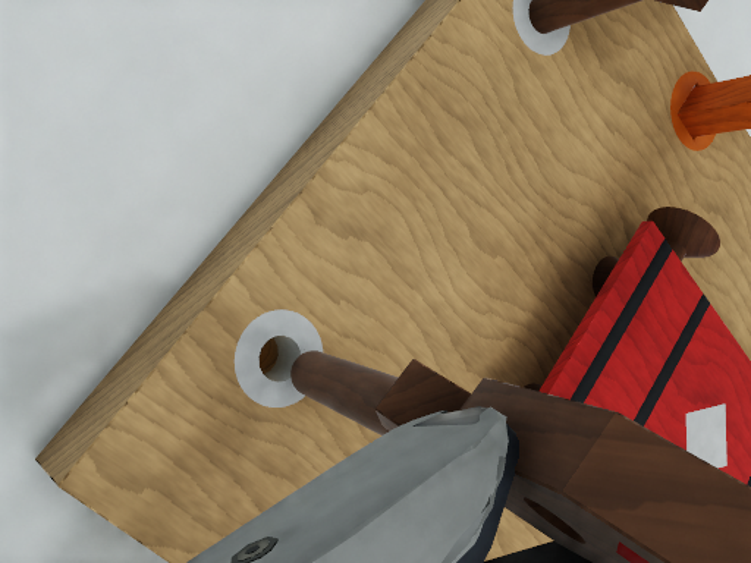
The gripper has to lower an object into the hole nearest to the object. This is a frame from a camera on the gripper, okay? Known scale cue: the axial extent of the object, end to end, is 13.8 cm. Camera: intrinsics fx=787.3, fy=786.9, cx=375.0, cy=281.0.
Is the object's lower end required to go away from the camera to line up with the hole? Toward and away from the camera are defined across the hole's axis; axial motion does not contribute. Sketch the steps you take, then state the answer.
Leading end at [307, 371], hole at [280, 358]
Gap along the axis ≈ 3.5 mm
Pushed straight in, it lands at [301, 369]
Its miss has a component of 23.2 px away from the camera
Scale that way ≈ 3.6 px/mm
Offset = 23.2 / 3.6 = 6.4 mm
Answer: no
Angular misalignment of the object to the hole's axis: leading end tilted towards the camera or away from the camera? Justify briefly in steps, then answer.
Leading end at [307, 371]
50 mm back along its center line: [387, 404]
If it were straight, that would be at [430, 400]
The difference has a component of 38.3 px towards the camera
At about 4.27 px/mm, that's 38.3 / 4.27 = 9.0 mm
Its back end leans asin(9.0 / 50) = 10° that way, so its leading end points away from the camera
Answer: away
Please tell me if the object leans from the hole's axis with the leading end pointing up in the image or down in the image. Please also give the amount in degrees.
3° up
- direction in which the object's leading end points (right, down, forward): [-0.37, -0.02, 0.93]
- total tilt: 11°
